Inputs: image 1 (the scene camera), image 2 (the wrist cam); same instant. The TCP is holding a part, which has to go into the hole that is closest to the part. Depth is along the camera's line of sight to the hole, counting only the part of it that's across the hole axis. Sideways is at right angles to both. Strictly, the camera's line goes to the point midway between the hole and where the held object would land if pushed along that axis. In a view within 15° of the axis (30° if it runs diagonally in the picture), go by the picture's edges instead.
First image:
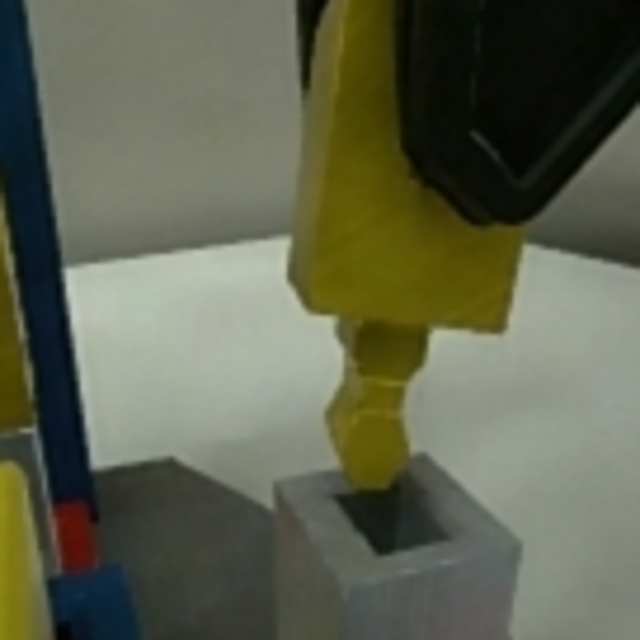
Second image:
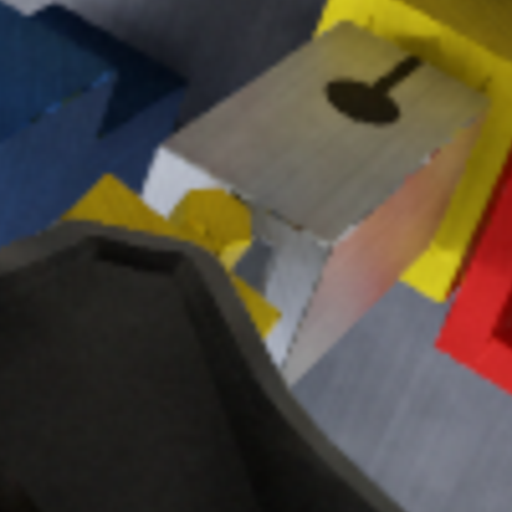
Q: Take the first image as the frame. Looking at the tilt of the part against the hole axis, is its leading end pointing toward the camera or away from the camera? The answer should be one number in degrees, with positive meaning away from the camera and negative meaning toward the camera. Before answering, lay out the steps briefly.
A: If it were straight, the part would be seen about 60° from end-on
It's seen about 69° from end-on
Its back end leans 69 - 60 = 9° away from the camera, so its leading end points toward the camera
So: -9
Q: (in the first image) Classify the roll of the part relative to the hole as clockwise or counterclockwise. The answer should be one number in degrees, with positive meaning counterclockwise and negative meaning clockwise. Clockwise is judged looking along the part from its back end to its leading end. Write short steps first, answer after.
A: Across its leading end, its midline runs from (336,467) to (380,470)
Matched to the hole, that would run from (337,469) to (379,468)
So it's rolled about 14° clockwise
So: -14
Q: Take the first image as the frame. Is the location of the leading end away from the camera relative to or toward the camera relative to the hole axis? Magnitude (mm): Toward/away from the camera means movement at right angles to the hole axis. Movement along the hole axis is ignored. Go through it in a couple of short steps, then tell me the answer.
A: The first image: leading end at (358,469), hole at (390,508)
The second image: leading end at (203,238), hole at (211,280)
Let g be the gap along the axis, d the offset away from the first image's camera, and s the offset to the right in the first image
s ≈ -3.9 mm
In the first image it looks 4.3 mm out along the axis: 0.84 g + 0.54 d + 0.02 s = 4.3
In the second image it looks -2.0 mm out along the axis: 0.63 g - 0.77 d + 0.04 s = -2.0
Solving: g = 2.4 mm, d = 4.4 mm
So: 4.4 mm away
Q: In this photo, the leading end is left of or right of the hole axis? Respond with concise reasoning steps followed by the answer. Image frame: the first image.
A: Leading end at (358,469), hole at (390,508)
Gap along the axis ≈ 2.4 mm
Pushed straight in, it lands at (358,486)
Its miss has a component of 33.8 px left
Scale that way ≈ 8.59 px/mm
Offset = 33.8 / 8.59 = 3.9 mm
So: Left
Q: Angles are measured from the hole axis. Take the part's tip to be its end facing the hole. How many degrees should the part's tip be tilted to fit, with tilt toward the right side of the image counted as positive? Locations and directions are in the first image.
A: 6°
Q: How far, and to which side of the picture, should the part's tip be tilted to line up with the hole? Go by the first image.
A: 6° to the right
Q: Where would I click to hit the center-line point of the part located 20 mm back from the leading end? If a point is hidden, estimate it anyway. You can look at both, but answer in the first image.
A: (385,300)
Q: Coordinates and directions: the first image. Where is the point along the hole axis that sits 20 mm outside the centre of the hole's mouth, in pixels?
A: (401,341)
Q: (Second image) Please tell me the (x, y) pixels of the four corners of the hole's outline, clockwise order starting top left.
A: (189,198), (275,251), (231,361), (149,308)
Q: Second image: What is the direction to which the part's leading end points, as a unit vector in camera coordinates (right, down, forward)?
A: [0.27, -0.24, 0.93]
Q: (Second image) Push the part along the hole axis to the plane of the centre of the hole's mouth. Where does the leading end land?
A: (215,229)
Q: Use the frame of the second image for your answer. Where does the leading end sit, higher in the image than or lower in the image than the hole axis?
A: Higher
